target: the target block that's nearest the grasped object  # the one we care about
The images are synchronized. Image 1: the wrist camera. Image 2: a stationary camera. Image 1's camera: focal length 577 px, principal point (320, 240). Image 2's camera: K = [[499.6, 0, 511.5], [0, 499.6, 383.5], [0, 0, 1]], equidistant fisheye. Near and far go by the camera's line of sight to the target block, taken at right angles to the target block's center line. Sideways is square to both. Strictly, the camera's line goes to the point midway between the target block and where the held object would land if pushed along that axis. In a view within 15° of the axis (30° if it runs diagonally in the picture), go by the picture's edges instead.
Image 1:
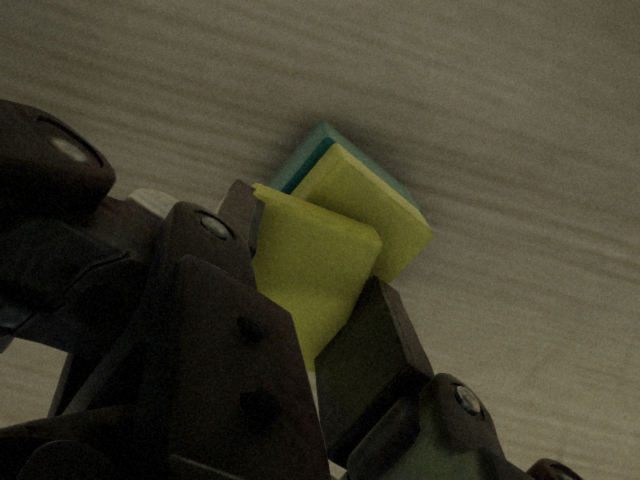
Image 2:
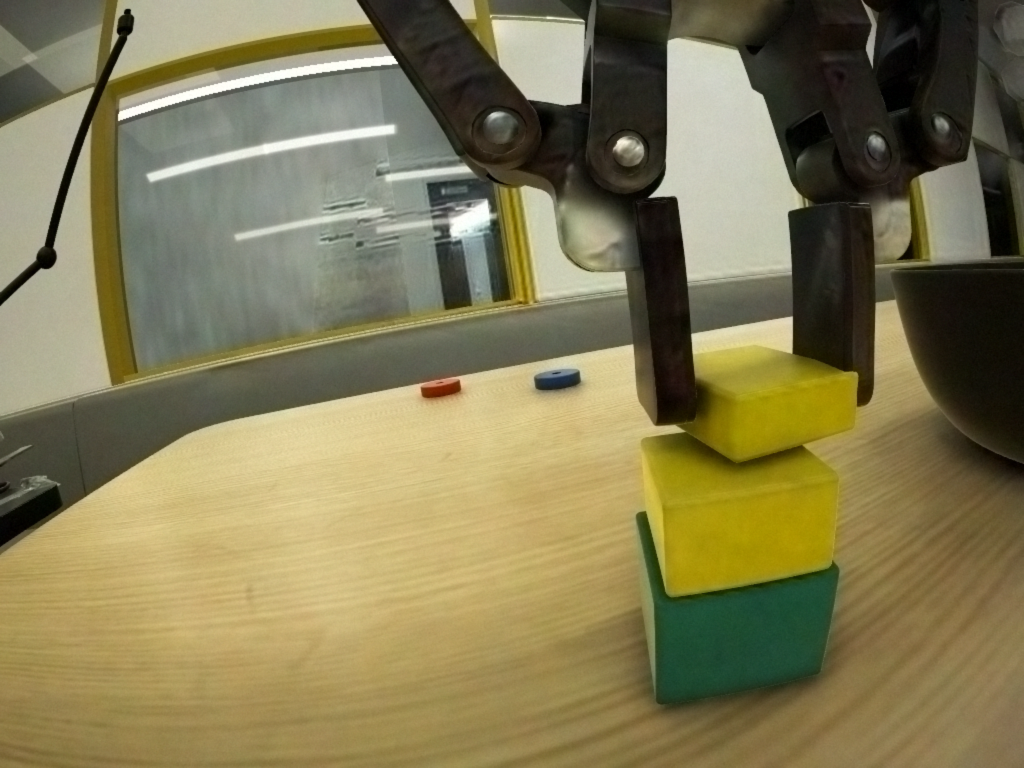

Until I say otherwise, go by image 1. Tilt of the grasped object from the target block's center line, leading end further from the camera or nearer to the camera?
Further
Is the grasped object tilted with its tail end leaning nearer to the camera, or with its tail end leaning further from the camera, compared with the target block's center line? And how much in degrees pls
Nearer, 4°
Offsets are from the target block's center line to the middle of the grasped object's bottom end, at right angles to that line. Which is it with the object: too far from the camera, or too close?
Too far from the camera, 1.7 mm.
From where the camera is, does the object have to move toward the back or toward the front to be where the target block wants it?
front
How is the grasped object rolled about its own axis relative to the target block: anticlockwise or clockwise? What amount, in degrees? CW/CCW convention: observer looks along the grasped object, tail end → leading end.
Anticlockwise, 17°
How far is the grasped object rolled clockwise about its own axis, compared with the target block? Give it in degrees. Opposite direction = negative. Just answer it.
-17
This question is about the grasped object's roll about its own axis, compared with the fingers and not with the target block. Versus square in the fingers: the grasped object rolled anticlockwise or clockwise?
Anticlockwise
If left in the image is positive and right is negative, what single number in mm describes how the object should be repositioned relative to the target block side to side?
-12.2 mm
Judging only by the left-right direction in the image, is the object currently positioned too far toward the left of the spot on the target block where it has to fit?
Yes
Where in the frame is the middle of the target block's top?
(342, 252)
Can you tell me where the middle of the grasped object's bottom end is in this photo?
(288, 270)
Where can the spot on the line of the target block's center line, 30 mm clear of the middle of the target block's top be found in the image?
(359, 321)
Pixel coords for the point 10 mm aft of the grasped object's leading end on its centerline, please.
(289, 288)
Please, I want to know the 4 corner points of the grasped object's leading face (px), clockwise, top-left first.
(253, 180), (376, 227), (319, 352), (202, 313)
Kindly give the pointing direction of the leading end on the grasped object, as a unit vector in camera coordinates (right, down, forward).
[-0.07, -0.31, 0.95]
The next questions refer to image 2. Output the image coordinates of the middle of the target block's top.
(728, 452)
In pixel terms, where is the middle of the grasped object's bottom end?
(748, 421)
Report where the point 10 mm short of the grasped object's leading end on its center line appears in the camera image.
(748, 369)
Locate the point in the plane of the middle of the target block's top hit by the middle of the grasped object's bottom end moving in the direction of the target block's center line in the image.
(748, 430)
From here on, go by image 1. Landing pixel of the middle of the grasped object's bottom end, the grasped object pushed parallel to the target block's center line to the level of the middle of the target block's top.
(288, 267)
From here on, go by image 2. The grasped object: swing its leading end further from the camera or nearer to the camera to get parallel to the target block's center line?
Nearer
